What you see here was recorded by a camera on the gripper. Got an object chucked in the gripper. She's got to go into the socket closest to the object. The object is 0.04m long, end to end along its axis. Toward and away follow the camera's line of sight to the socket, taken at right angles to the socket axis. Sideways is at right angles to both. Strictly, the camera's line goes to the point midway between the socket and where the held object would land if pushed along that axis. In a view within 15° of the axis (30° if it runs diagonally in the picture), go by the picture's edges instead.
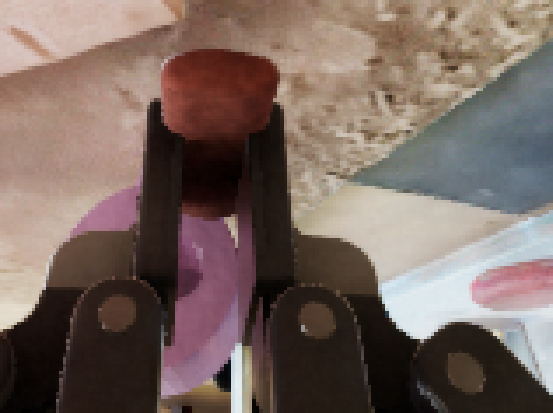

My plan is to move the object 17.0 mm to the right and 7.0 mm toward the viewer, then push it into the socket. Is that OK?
Not yet. That move goes the wrong way. Swing the object's tail end 10 degrees to the left and 4 degrees toward the viewer, pivoting on its leading end. Shift the object 17.0 mm to the left and 7.0 mm toward the viewer. Then guide it straight in.
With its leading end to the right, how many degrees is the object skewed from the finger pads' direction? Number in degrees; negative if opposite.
1
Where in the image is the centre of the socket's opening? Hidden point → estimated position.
[146, 270]
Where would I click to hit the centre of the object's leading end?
[207, 195]
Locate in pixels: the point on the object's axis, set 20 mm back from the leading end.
[213, 140]
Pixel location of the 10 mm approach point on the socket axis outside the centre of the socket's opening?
[137, 254]
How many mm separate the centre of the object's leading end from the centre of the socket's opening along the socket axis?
7.3 mm
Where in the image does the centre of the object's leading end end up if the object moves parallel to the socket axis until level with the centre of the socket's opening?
[210, 208]
